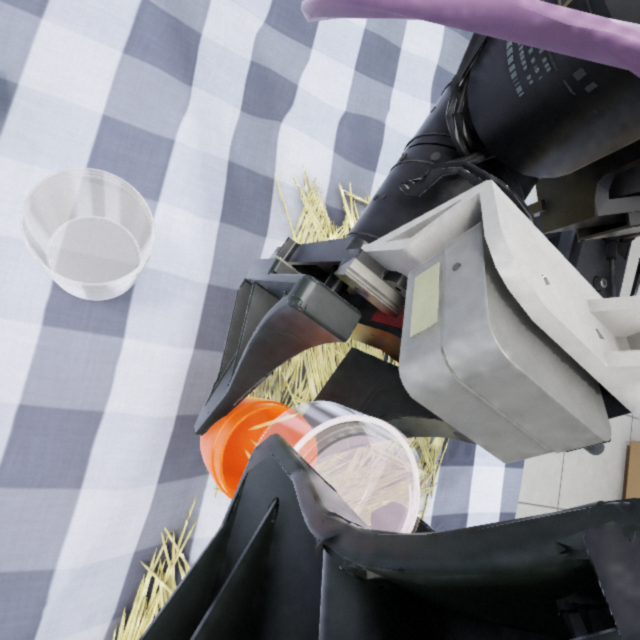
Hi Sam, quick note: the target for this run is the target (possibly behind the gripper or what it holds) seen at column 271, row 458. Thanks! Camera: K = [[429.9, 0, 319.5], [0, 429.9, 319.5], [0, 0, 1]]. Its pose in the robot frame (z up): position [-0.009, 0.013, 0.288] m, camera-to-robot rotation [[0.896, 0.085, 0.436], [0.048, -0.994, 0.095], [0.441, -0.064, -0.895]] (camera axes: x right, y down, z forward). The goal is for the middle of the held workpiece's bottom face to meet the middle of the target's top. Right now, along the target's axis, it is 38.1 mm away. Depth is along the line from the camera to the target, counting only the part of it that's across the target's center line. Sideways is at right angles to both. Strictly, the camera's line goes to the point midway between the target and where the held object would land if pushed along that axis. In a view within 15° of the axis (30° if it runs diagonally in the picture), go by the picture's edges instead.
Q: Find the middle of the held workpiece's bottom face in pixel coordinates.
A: (314, 468)

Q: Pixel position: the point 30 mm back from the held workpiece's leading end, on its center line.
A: (354, 501)

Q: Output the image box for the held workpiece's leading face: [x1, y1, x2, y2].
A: [248, 400, 373, 537]

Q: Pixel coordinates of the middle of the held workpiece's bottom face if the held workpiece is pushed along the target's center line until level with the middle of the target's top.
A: (276, 446)

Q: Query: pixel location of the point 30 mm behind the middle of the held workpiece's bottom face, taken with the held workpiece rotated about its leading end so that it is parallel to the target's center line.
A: (359, 493)

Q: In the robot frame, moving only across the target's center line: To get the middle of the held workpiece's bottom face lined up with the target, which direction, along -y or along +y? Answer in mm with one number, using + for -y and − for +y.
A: +4.7

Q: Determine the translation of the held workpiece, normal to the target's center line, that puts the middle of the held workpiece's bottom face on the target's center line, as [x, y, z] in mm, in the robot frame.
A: [-2.2, -4.7, 0.0]

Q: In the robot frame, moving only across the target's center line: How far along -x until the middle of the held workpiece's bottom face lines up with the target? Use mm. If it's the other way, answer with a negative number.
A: +2.2

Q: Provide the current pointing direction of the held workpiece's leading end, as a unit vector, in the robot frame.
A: [0.05, 0.07, -1.00]

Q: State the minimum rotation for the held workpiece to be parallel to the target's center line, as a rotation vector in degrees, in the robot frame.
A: [-4, 3, 0]

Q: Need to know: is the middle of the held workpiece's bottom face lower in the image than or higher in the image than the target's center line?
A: higher

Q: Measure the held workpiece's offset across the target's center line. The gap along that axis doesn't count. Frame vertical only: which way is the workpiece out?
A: Toward the top

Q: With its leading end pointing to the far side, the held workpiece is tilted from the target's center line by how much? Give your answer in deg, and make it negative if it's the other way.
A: +0.4
